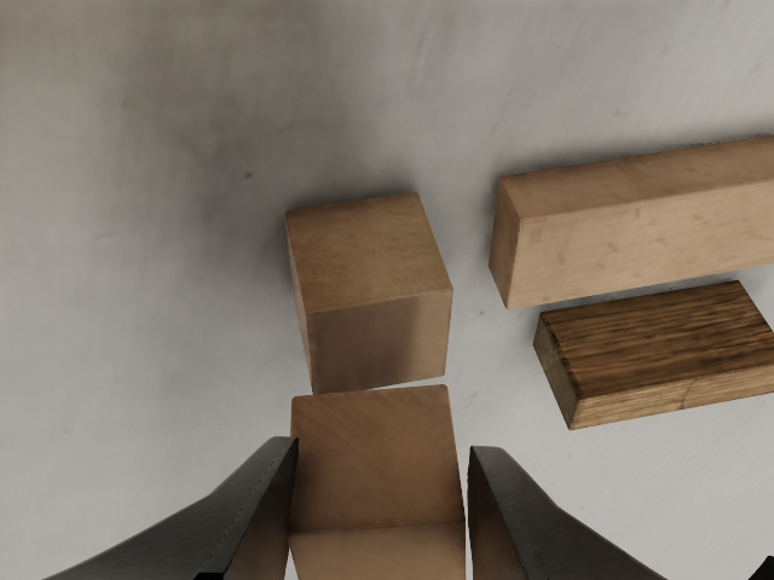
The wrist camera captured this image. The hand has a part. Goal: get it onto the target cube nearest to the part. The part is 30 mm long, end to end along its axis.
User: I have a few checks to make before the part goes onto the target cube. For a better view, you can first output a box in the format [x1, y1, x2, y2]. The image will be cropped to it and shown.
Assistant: [180, 180, 580, 580]
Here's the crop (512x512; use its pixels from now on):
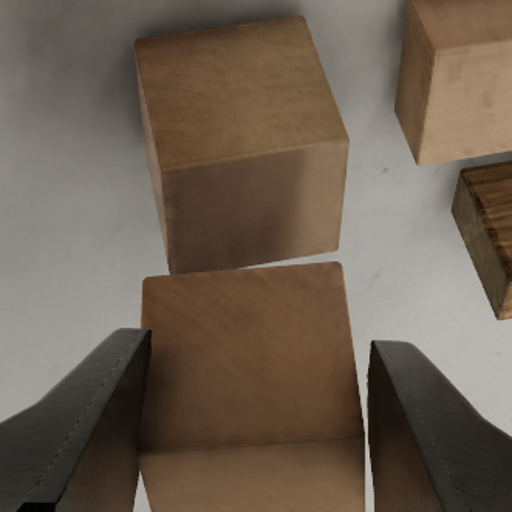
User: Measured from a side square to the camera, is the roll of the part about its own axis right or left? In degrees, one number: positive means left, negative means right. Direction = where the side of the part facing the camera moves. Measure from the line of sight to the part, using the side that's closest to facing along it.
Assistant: 3
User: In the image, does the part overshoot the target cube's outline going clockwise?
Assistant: No.
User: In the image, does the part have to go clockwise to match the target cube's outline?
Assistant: Yes.
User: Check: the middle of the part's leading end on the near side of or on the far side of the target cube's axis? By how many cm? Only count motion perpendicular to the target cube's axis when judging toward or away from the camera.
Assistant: far side, 0.6 cm
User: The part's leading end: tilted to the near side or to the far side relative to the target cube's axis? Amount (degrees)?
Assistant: far side, 7°
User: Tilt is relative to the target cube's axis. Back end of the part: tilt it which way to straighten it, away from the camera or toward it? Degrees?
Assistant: Away from the camera, 7°
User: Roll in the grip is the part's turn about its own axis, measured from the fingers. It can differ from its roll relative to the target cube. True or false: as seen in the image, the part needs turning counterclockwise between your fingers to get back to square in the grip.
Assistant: False
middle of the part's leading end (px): (249, 328)
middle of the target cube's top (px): (256, 215)
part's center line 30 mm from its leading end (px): (257, 503)
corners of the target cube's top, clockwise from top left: (159, 170), (352, 139), (340, 253), (170, 283)
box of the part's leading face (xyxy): [141, 257, 345, 390]
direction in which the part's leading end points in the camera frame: [-0.05, -0.67, 0.74]
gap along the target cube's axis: 1.7 cm
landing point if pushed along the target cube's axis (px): (228, 244)
